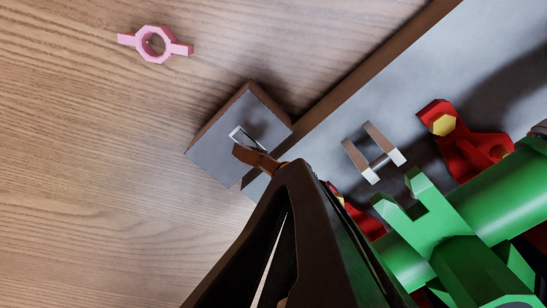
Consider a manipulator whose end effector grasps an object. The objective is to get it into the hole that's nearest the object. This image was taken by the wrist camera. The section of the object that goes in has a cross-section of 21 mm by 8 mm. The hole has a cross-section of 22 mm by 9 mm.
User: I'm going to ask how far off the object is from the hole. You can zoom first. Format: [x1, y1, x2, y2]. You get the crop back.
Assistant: [170, 90, 290, 210]
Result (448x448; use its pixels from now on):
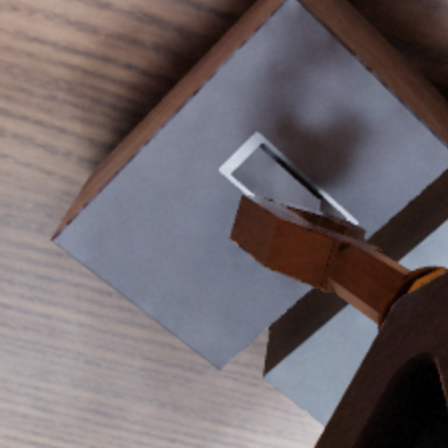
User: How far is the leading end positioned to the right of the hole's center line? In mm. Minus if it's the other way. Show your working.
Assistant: Leading end at (282, 224), hole at (289, 196)
Gap along the axis ≈ 10.5 mm
Pushed straight in, it lands at (286, 199)
Its miss has a component of 3.2 px to the left
Scale that way ≈ 5.34 px/mm
Offset = 3.2 / 5.34 = 0.6 mm
=> -0.6
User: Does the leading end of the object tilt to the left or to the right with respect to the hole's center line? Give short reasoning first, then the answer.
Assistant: Leading end at (282, 224)
30 mm back along its center line: (347, 266)
If it were straight, that would be at (268, 311)
The difference has a component of 70.8 px to the right
At about 6.62 px/mm, that's 70.8 / 6.62 = 10.7 mm
Its rear end leans asin(10.7 / 30) = 21° that way, so its leading end points to the left
=> Left
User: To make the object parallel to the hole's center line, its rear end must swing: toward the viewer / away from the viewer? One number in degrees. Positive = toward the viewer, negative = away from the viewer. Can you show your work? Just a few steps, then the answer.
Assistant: Leading end at (282, 224)
30 mm back along its center line: (347, 266)
If it were straight, that would be at (268, 311)
The difference has a component of 45.6 px toward the viewer
At about 5.72 px/mm, that's 45.6 / 5.72 = 8.0 mm
Its rear end leans asin(8.0 / 30) = 15° that way, so its leading end points away from the viewer
=> -15
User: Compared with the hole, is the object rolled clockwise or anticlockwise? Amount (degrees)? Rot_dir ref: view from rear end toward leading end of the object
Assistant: 24° anticlockwise
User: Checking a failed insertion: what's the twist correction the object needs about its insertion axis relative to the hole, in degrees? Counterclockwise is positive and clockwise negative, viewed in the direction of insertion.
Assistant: -24°
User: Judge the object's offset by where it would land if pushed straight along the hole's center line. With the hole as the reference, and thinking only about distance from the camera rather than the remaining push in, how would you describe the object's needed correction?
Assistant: Closer to the camera
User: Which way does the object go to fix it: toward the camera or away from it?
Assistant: Toward the camera, 0.7 mm.
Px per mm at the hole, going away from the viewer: 4.8
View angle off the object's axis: 23°
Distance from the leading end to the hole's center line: 0.9 mm
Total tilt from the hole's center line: 26°
